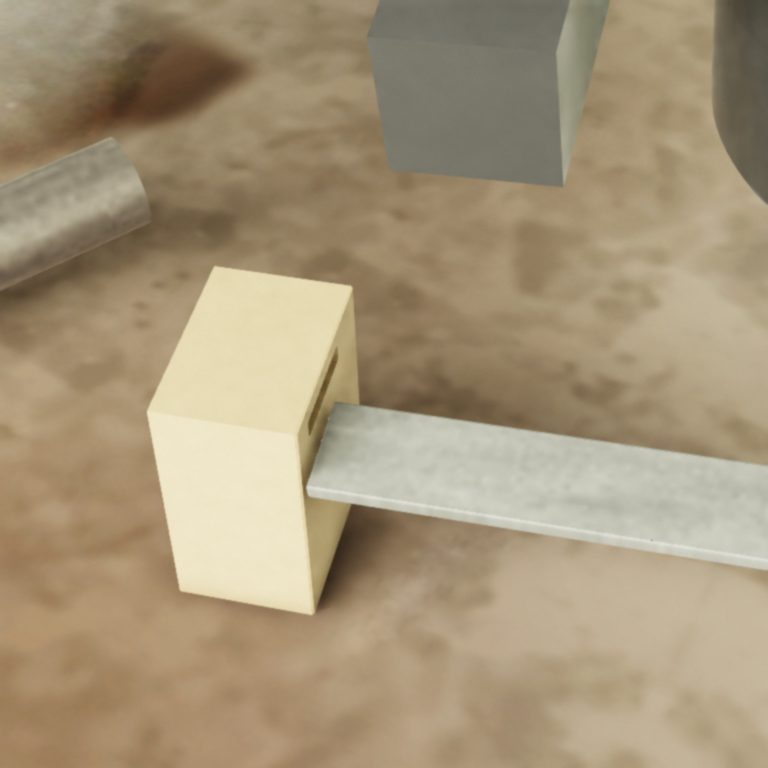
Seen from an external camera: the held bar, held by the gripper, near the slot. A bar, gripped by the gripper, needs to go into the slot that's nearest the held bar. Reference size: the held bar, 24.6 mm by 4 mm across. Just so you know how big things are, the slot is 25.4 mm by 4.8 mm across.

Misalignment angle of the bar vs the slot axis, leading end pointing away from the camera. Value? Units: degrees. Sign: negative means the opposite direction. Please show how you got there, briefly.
If it were straight, the bar would be seen about 77° from end-on
It's seen about 76° from end-on
Its rear end leans 77 - 76 = 1° towards the camera, so its leading end points away from the camera
Final answer: 1
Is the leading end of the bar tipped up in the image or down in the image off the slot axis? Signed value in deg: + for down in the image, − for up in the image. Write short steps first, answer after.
Leading end at (320,448)
50 mm back along its center line: (537,481)
If it were straight, that would be at (537,483)
The difference has a component of 2.0 px up in the image
At about 4.51 px/mm, that's 2.0 / 4.51 = 0.4 mm
Its rear end leans asin(0.4 / 50) = 0° that way
Final answer: 0
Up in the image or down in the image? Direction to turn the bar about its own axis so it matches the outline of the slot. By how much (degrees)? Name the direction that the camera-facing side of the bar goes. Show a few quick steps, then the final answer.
Across its leading end, its midline runs from (306,492) to (334,404)
Matched to the slot, that would run from (305,488) to (335,409)
So it's rolled about 8° down in the image
Final answer: Up, 8 deg
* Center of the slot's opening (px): (323,390)
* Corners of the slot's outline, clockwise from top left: (337,344), (338,359), (309,437), (307,422)
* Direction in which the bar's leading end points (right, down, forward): [-0.97, -0.14, 0.21]
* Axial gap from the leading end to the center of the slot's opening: 1.5 mm
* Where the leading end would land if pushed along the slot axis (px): (314,447)
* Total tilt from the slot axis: 2 deg
